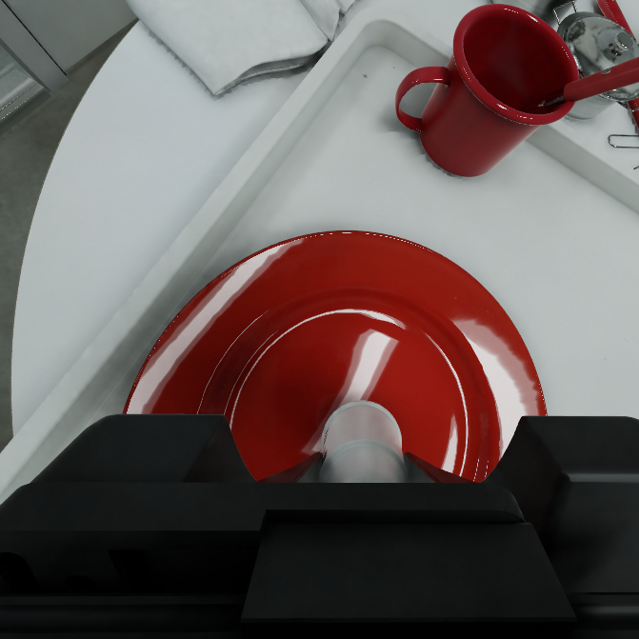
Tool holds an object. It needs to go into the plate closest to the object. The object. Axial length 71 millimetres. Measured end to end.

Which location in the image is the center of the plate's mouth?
[361, 447]

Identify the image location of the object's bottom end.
[361, 441]

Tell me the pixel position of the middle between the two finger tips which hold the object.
[360, 460]

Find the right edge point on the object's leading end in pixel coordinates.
[401, 442]

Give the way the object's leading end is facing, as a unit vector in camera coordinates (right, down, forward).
[-0.03, 0.13, 0.99]

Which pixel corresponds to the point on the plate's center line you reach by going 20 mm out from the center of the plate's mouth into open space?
[368, 459]

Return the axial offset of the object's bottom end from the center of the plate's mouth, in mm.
8

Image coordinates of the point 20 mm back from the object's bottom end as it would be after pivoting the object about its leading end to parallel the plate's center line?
[369, 453]

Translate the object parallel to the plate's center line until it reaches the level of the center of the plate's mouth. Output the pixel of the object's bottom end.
[358, 437]

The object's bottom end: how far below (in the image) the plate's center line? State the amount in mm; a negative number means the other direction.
-5

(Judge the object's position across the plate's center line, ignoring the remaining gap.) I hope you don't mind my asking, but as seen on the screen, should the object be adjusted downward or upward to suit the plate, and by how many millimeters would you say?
Downward, 5 mm

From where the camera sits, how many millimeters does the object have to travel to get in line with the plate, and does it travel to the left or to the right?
1 mm, to the right

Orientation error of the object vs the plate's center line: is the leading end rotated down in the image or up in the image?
up

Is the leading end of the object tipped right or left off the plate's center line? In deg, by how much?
10° right
